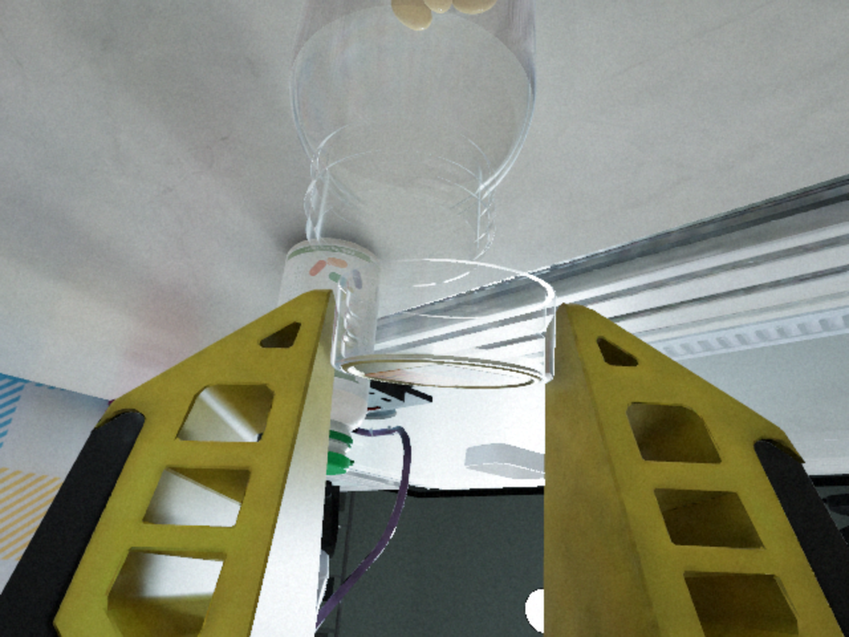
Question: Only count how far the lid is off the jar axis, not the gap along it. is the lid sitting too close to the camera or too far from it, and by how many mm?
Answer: too far from the camera, 2.1 mm

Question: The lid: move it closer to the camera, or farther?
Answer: Closer

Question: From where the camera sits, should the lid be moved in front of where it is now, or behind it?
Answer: in front

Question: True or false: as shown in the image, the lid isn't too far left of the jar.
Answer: True

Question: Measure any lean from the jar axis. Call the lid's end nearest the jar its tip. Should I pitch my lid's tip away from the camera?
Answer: Yes.

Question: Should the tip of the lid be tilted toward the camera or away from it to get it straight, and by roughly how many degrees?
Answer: Away from the camera, 11.0°
